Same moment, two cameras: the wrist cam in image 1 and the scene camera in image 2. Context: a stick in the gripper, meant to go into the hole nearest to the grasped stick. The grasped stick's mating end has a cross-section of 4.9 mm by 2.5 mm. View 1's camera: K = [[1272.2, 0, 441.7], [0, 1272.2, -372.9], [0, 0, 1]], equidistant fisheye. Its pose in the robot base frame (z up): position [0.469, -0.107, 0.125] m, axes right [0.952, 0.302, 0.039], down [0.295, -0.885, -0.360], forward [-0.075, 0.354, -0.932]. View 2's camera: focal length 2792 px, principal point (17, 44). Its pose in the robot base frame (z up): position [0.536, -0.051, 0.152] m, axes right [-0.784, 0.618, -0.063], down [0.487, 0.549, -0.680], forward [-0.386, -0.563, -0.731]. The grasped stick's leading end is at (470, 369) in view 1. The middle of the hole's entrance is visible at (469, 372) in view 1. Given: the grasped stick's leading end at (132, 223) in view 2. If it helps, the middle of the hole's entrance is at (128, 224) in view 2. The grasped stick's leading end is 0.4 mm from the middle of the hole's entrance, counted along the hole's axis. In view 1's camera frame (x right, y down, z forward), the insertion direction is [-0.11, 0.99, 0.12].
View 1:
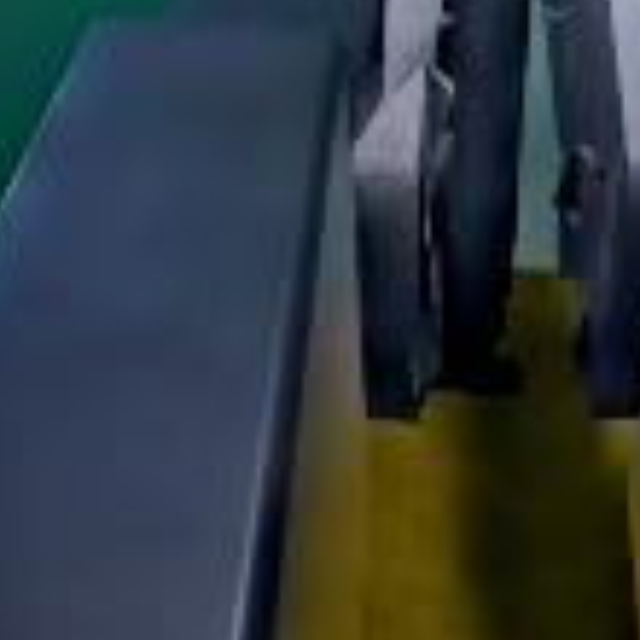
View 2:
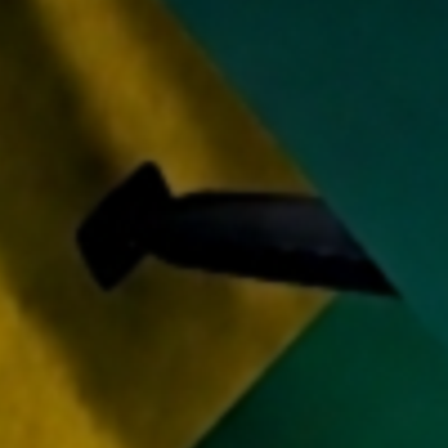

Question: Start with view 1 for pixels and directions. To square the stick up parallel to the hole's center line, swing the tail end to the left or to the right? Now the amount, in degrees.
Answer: Right, 5 degrees
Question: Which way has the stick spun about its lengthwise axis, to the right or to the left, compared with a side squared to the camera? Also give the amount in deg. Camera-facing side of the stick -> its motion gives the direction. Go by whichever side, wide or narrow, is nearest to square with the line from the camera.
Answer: Hard to tell from this view: somewhere between 17 degrees left and 13 degrees right. I'd look again from closer, or from another side.
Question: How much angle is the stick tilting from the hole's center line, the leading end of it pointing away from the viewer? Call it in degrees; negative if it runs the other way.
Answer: -1
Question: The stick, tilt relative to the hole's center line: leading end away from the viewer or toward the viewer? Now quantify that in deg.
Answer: Toward, 1 degree
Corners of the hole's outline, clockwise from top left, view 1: (420, 348), (519, 356), (521, 396), (417, 388)
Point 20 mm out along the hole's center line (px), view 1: (509, 121)
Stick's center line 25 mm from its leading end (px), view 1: (485, 35)
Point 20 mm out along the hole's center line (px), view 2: (418, 273)
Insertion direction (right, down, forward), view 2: [-0.64, -0.06, 0.76]
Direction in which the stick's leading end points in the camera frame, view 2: [-0.71, -0.04, 0.71]
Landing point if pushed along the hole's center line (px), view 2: (127, 222)
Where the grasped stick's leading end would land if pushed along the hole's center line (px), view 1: (469, 374)
